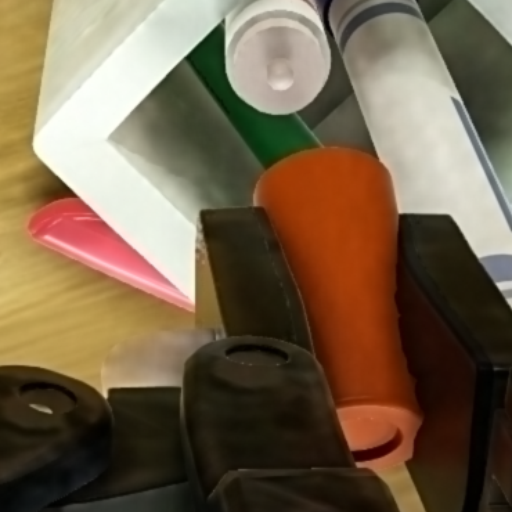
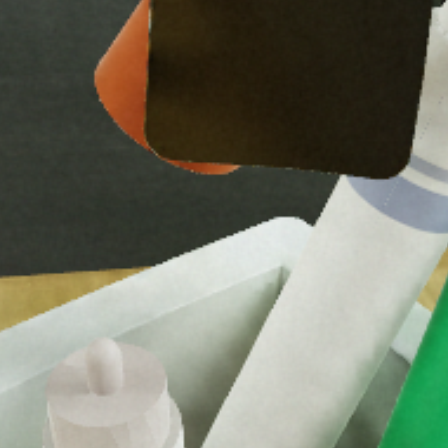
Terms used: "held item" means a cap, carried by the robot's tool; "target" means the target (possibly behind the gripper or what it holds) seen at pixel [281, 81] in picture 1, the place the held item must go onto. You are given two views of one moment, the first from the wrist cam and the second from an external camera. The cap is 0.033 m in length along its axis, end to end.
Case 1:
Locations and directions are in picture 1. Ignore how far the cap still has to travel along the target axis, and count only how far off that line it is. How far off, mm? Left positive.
-1 mm

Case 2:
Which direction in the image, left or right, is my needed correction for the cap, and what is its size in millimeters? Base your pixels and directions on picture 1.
Left, 1 mm

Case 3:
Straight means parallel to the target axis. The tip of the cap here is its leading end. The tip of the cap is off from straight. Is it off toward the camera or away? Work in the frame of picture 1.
toward

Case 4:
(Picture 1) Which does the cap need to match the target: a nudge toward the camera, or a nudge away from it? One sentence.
It needs a nudge toward the camera.

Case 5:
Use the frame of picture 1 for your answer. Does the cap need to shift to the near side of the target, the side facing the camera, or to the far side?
near

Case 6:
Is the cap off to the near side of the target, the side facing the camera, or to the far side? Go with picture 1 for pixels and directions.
far
